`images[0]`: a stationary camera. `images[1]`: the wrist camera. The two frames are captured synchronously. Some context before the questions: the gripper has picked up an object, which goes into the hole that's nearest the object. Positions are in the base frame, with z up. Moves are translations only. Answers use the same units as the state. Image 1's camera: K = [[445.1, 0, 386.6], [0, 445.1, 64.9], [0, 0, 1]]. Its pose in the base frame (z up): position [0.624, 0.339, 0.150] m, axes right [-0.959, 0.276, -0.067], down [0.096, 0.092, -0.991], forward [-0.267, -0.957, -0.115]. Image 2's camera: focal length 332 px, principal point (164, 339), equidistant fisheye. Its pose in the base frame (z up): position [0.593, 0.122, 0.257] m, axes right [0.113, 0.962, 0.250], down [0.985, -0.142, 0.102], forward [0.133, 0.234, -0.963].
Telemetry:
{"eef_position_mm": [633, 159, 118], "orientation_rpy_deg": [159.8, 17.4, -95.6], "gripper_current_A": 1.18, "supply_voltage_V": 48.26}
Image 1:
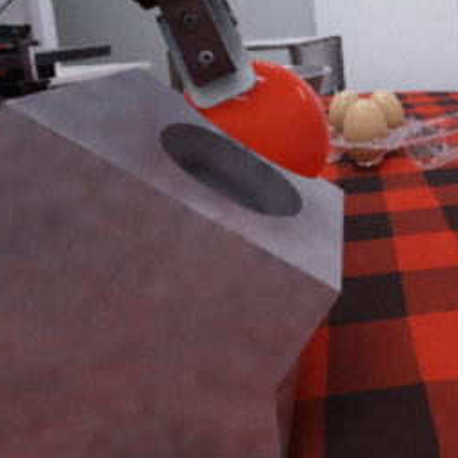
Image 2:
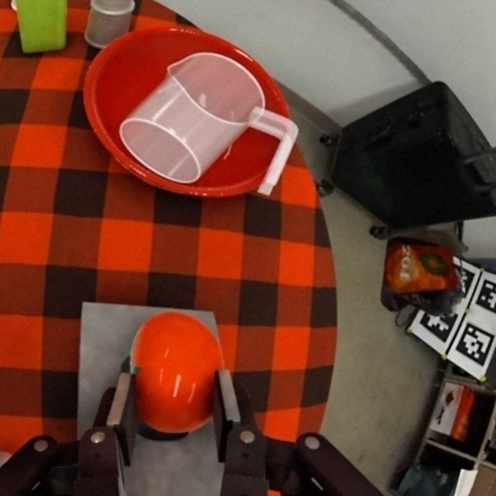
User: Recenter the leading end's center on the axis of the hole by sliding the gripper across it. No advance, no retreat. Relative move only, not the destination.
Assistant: [-1, -2, -1]
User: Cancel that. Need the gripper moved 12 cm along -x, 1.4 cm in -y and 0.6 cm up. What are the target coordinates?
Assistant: [513, 145, 124]
